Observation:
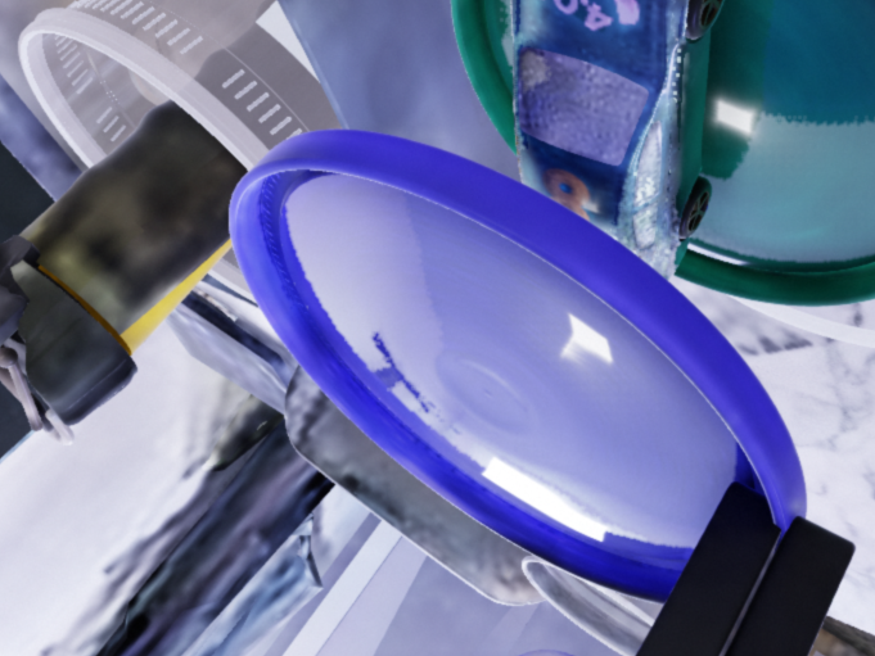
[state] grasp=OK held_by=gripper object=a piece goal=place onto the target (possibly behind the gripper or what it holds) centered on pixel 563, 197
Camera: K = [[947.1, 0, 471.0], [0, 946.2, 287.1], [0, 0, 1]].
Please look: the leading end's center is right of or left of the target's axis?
right
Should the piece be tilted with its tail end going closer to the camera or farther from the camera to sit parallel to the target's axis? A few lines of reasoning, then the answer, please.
If it were straight, the piece would be seen about 69° from end-on
It's seen about 66° from end-on
Its tail end leans 69 - 66 = 3° closer to the camera, so its leading end points farther from the camera
Final answer: farther
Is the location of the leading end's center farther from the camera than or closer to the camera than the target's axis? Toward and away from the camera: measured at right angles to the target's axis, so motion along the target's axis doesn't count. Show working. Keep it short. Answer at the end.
Leading end at (503, 371), target at (563, 197)
Gap along the axis ≈ 24.8 mm
Pushed straight on, it lands at (594, 246)
Its miss has a component of 21.6 px farther from the camera
Scale that way ≈ 3.46 px/mm
Offset = 21.6 / 3.46 = 6.2 mm
Final answer: farther
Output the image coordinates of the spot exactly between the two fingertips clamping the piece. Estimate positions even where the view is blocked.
(779, 543)
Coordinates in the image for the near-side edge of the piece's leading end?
(622, 233)
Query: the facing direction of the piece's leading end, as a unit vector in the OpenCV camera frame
[0.56, -0.69, 0.46]
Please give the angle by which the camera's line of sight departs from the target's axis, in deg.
59 degrees
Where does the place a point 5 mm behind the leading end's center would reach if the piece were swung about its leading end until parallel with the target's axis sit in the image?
(483, 399)
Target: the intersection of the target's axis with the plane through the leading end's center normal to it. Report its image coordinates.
(466, 323)
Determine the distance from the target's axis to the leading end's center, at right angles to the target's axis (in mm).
10.2 mm
